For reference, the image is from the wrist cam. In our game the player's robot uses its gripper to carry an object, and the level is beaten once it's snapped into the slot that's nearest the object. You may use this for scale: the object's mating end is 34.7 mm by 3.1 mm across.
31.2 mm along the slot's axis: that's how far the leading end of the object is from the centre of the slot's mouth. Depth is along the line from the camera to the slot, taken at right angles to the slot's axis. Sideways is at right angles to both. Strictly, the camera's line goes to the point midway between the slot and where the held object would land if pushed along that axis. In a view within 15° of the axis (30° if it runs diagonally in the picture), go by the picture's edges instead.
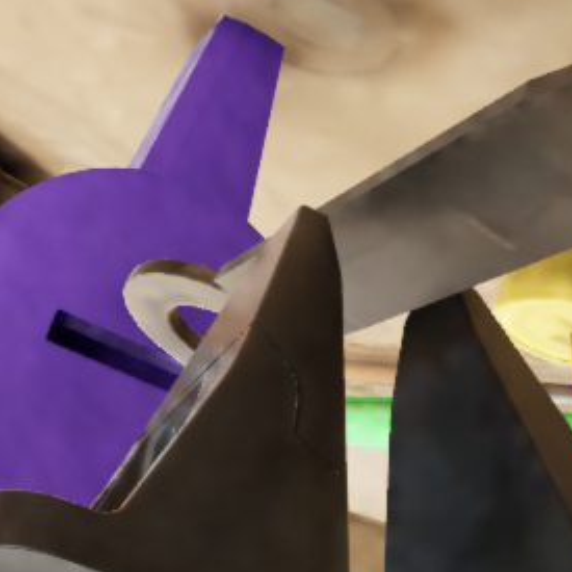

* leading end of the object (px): (185, 356)
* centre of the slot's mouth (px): (135, 360)
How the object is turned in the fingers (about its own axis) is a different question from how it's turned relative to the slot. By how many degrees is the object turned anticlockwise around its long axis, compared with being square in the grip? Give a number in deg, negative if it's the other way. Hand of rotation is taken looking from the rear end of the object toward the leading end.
-11
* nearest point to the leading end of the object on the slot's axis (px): (186, 332)
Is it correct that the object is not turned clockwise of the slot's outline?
No
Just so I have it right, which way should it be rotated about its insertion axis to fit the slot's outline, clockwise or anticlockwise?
Anticlockwise
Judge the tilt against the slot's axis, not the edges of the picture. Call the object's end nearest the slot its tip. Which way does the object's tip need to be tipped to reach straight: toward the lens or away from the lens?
Away from the lens, by 2°.
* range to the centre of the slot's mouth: 24.7 cm
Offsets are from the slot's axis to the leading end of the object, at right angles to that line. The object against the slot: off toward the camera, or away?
toward the camera
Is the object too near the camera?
Yes
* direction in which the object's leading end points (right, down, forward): [-0.41, 0.22, 0.89]
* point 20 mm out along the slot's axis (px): (166, 343)
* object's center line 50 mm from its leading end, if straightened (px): (302, 299)
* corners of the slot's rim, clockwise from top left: (57, 308), (221, 379), (211, 410), (45, 339)
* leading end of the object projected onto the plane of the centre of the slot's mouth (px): (133, 381)
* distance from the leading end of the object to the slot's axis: 5 mm
